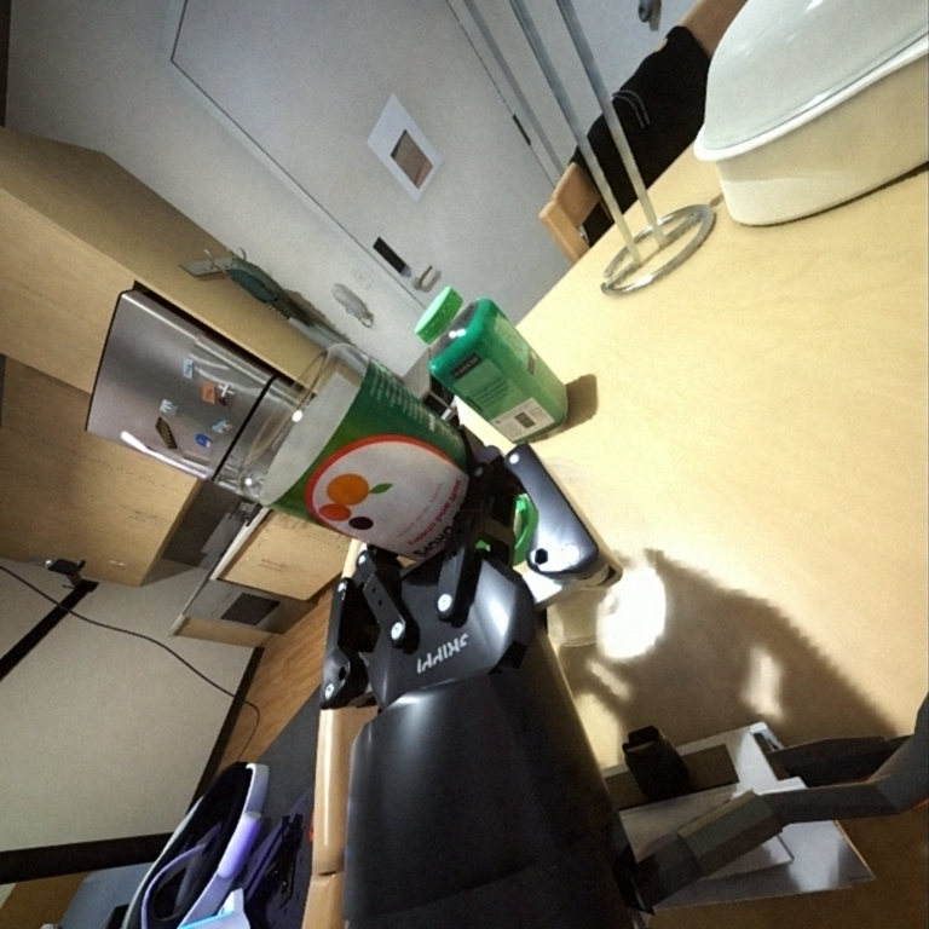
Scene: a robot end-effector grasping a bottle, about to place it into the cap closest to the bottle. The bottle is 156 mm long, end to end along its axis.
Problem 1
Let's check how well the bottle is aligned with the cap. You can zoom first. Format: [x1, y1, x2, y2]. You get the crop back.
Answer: [170, 270, 580, 680]
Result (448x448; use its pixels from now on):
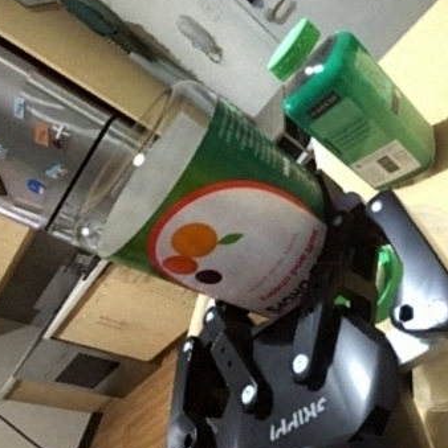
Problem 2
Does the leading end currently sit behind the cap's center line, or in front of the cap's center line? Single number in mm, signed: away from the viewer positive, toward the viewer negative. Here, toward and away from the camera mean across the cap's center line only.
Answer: -4
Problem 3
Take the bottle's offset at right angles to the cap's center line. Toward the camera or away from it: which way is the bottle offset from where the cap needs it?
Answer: Toward
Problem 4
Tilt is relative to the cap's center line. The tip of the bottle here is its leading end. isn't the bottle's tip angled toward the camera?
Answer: no
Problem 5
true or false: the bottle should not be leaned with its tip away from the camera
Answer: true
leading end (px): [353, 284]
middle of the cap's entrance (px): [359, 277]
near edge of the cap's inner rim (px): [385, 292]
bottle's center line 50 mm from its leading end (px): [305, 256]
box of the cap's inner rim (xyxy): [332, 243, 391, 316]
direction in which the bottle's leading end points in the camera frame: [0.64, 0.48, 0.61]
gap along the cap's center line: 6 mm
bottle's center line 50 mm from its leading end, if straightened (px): [299, 253]
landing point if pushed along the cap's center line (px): [358, 287]
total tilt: 7.9°
